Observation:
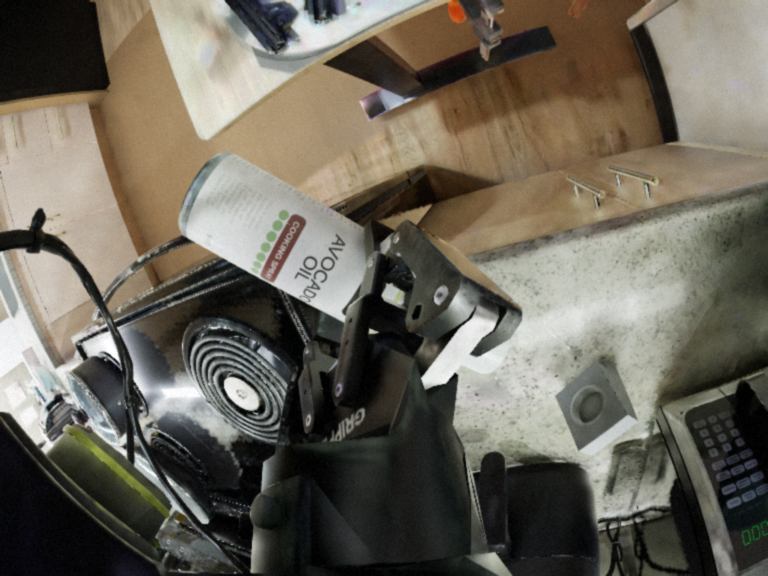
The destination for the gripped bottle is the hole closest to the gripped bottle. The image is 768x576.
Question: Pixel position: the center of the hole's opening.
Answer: (587, 405)
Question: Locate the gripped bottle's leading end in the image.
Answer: (492, 351)
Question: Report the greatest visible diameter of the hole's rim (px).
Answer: 37 px
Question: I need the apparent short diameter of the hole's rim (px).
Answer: 28 px
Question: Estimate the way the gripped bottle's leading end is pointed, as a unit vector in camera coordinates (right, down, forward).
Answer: [0.83, 0.47, 0.30]
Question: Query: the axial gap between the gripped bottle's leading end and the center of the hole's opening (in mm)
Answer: 161 mm
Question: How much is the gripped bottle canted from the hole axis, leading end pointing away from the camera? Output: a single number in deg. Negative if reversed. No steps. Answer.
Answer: 0
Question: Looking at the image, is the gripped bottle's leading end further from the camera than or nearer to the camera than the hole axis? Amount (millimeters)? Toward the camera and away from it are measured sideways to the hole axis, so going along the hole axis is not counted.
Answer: Nearer, 15 mm
